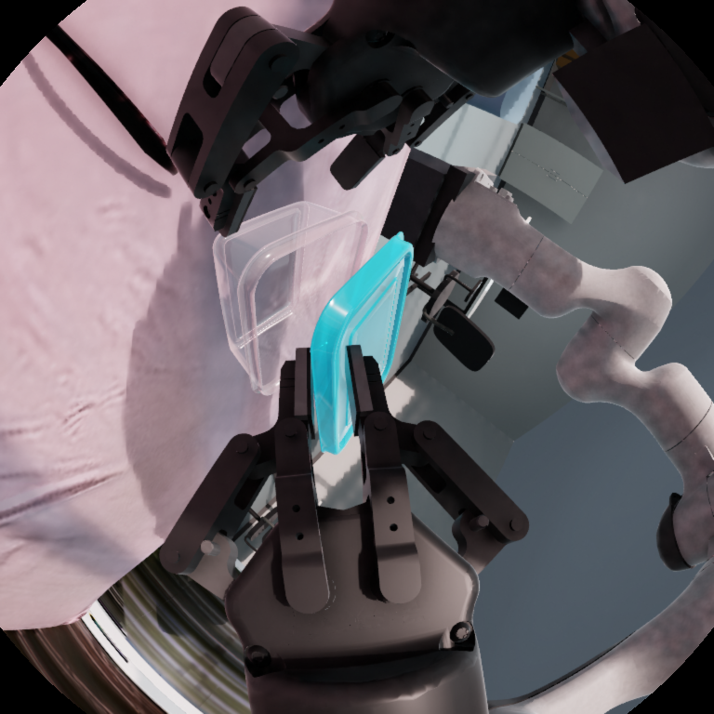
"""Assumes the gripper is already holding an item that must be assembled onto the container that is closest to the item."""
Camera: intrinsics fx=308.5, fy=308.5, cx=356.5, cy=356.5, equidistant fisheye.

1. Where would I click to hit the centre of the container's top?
(311,316)
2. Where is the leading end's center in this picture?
(359,353)
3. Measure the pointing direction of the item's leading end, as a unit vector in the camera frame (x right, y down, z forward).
[-0.88, -0.38, 0.27]
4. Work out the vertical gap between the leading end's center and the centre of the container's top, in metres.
0.0431
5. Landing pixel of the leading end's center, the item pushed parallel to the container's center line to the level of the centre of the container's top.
(314,318)
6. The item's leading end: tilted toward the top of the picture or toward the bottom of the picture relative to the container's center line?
Down
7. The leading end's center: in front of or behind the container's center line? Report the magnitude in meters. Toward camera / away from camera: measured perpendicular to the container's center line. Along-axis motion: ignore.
0.0058 m behind
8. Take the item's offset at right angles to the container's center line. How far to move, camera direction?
5.8 mm toward the camera.
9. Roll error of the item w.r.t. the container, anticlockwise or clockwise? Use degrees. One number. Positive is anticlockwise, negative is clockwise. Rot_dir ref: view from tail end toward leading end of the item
1
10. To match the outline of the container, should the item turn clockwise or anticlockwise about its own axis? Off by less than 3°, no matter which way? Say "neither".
neither
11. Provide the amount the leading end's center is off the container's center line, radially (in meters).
0.0058
